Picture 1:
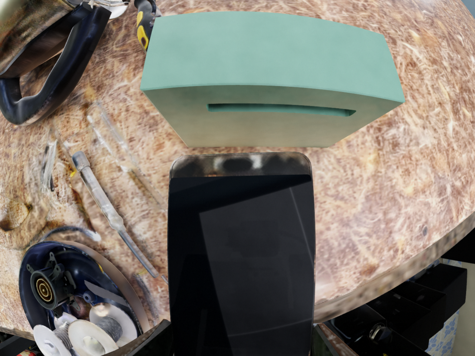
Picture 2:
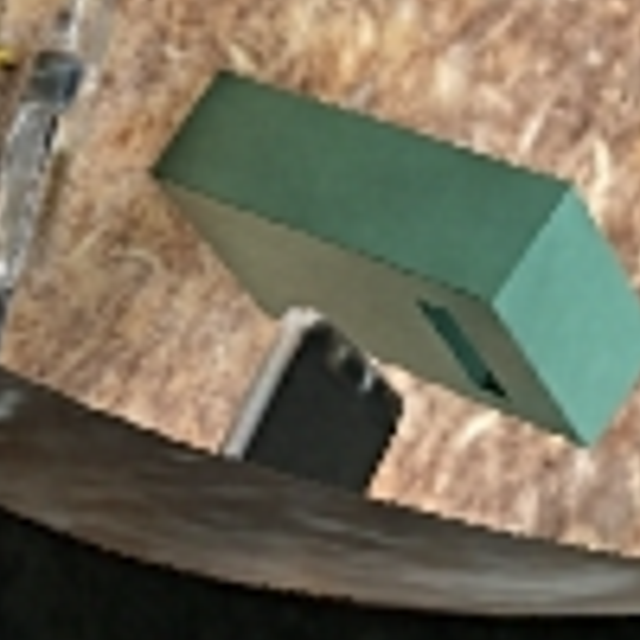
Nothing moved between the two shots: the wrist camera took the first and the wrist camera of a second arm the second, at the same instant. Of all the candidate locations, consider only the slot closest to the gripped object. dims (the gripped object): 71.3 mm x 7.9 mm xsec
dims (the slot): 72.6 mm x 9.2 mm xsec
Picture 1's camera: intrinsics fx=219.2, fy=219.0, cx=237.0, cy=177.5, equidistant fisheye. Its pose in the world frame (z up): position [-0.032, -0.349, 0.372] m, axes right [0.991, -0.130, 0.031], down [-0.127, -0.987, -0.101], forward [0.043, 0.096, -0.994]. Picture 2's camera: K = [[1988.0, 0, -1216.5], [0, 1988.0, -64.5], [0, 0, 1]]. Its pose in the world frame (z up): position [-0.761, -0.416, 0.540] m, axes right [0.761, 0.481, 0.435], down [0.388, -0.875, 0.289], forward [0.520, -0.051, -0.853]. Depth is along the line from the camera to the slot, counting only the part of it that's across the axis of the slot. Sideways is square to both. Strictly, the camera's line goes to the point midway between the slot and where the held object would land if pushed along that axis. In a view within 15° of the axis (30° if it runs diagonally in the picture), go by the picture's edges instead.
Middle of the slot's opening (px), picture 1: [285, 108]
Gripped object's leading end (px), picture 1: [239, 154]
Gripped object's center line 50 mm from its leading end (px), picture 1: [240, 256]
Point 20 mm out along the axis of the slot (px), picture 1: [288, 150]
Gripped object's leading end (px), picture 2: [352, 351]
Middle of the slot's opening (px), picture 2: [463, 351]
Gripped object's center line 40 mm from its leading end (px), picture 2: [295, 464]
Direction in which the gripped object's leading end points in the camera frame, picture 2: [0.52, -0.85, 0.11]
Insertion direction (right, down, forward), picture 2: [0.57, -0.82, 0.01]
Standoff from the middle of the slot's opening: 1.9 cm
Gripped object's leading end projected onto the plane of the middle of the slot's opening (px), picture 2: [386, 301]
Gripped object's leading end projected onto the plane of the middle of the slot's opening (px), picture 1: [239, 119]

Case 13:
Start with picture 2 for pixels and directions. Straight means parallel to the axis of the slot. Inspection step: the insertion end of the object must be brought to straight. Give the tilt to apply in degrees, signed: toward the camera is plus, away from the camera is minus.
3°

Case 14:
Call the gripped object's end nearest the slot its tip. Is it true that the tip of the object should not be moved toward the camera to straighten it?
No

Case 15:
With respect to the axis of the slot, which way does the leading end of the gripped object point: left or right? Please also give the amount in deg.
Left, 6 degrees

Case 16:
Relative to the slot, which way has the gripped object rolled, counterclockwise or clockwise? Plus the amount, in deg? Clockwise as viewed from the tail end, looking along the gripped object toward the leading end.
Counterclockwise, 6 degrees

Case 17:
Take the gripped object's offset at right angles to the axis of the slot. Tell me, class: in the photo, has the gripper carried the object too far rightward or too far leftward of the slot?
It has carried it too far leftward.

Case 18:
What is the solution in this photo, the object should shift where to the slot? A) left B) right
B

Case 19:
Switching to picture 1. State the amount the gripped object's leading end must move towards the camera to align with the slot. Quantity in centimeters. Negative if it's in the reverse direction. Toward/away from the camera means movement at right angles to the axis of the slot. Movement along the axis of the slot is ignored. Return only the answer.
1.3

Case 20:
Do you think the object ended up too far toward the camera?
No
